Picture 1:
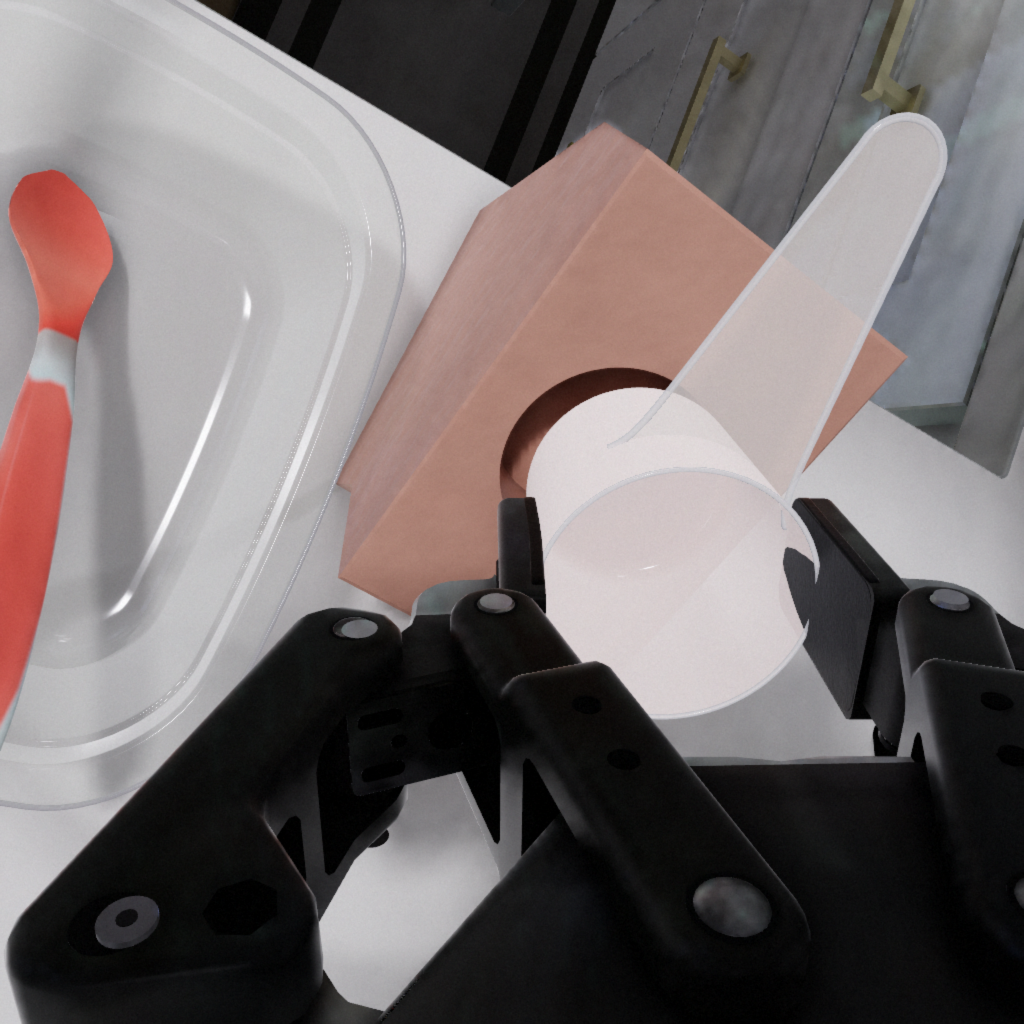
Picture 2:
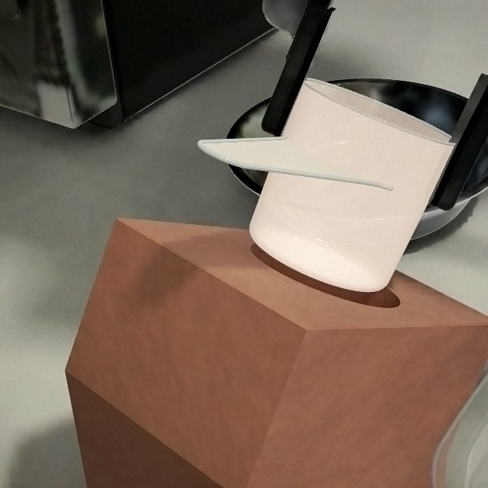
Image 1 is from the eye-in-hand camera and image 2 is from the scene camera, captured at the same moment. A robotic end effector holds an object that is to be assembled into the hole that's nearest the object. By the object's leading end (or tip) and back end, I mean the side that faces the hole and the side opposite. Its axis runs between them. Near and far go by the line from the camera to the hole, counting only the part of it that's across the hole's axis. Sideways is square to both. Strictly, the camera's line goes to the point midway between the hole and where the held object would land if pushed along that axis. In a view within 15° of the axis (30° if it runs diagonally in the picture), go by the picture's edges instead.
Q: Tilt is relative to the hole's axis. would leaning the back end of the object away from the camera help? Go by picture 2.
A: yes
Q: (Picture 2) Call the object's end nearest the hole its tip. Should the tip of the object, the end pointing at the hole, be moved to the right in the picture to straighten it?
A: Yes
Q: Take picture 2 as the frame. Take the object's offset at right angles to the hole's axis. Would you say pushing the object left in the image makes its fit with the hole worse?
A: Yes
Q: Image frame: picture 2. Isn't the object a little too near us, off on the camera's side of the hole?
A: No
